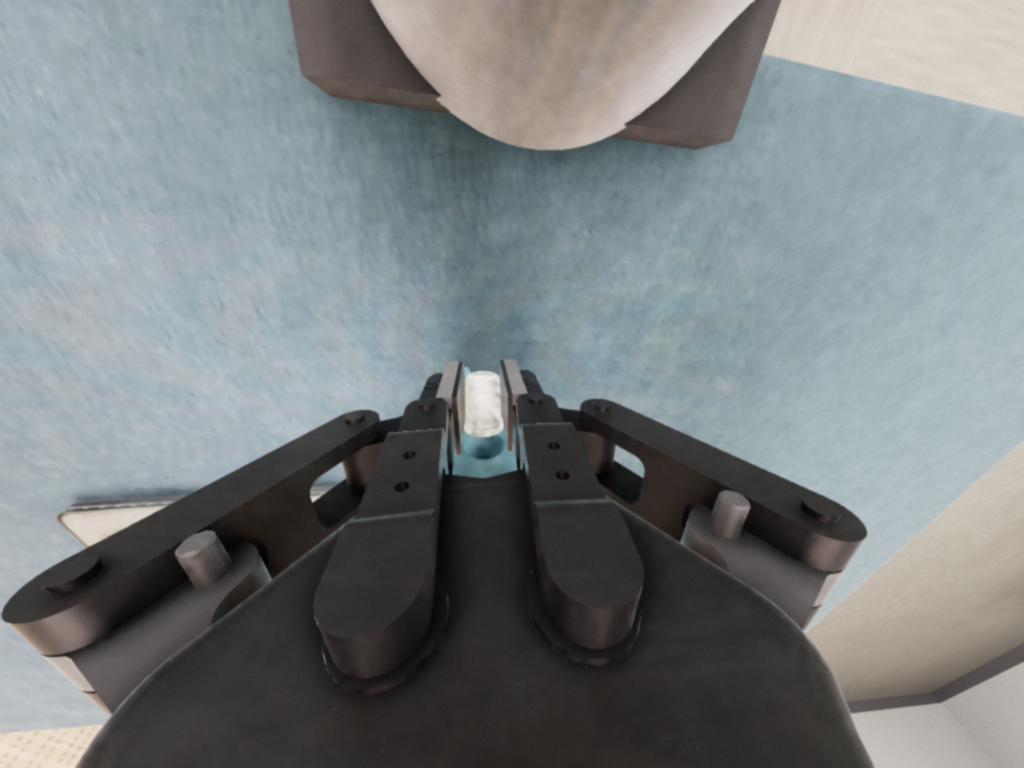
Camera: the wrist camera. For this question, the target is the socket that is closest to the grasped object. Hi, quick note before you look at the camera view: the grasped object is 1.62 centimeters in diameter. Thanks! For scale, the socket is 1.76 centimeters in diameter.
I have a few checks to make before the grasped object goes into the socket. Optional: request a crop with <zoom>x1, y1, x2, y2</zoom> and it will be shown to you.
<zoom>410, 330, 550, 470</zoom>
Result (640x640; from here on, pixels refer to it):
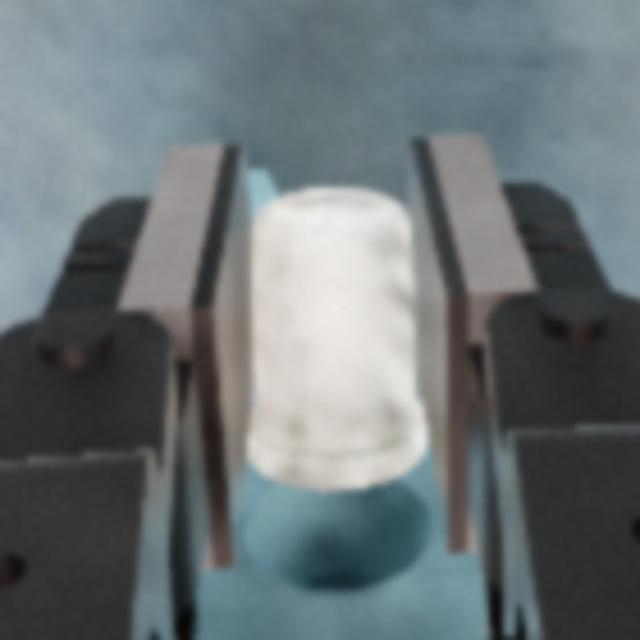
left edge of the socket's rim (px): (244, 530)
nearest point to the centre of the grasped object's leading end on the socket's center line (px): (336, 449)
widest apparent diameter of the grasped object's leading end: 178 px
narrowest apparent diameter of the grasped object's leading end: 82 px
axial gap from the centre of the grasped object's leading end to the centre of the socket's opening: 9.0 mm
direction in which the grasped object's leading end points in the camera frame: [-0.01, 0.94, 0.33]
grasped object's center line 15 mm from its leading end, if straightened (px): (334, 308)
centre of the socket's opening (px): (338, 526)
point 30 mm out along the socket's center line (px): (332, 249)
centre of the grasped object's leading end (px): (337, 447)
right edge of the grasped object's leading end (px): (426, 444)
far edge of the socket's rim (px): (337, 467)
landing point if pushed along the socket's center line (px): (339, 524)
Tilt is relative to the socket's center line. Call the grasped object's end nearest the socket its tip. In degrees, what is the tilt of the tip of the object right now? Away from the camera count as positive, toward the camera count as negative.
-10°
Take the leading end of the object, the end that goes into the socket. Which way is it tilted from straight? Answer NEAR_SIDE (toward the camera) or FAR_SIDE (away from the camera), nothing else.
NEAR_SIDE
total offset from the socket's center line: 0.2 mm
